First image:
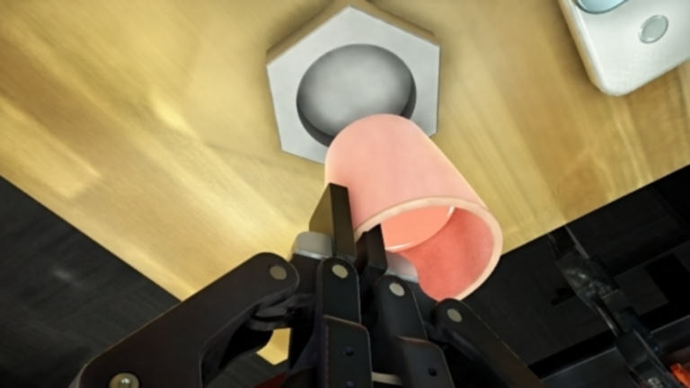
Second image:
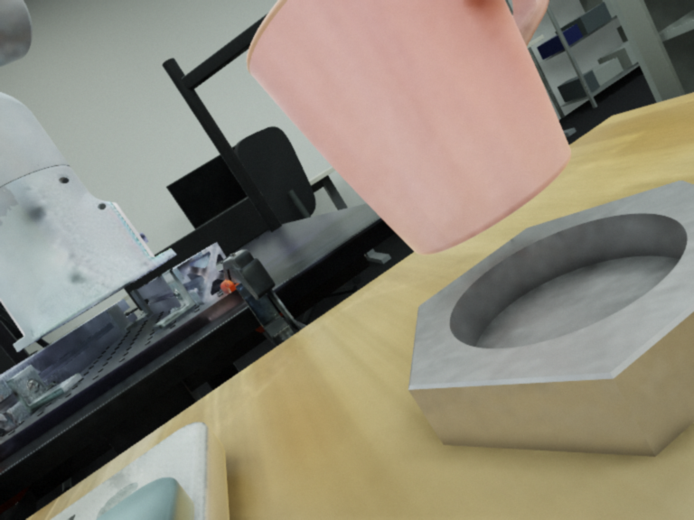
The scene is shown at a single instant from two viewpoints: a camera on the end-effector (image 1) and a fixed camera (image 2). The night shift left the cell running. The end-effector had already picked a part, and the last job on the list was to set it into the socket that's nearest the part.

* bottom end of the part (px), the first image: [376, 157]
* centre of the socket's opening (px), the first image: [356, 101]
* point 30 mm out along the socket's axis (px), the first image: [364, 136]
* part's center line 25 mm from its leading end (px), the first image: [389, 192]
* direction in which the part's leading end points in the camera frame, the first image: [-0.18, -0.64, 0.74]
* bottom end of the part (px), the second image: [490, 206]
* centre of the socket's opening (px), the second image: [554, 275]
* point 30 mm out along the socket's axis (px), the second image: [494, 165]
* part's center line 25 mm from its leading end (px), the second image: [438, 129]
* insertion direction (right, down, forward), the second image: [0.52, 0.83, 0.19]
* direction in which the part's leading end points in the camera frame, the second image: [0.59, 0.80, 0.11]
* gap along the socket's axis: 17 mm
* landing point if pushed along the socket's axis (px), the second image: [520, 259]
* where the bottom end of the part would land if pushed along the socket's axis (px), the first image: [371, 136]
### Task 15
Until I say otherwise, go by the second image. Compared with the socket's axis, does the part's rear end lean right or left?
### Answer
left
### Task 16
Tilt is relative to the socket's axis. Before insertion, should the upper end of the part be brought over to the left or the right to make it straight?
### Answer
right
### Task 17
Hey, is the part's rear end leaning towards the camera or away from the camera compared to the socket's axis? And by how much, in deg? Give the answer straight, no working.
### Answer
3 degrees away
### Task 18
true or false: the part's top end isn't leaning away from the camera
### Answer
false
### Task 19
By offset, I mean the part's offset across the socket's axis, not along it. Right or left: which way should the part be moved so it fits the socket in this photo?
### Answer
right
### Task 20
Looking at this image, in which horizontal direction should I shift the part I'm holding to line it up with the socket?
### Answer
To the right.
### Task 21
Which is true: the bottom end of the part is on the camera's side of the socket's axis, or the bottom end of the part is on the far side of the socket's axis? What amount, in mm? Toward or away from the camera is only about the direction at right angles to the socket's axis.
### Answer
20 mm to the far side
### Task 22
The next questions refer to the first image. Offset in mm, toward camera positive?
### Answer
-20 mm
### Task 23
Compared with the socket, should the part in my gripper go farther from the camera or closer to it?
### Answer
It should go closer to the camera.
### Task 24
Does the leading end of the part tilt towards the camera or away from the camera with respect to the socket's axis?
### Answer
towards
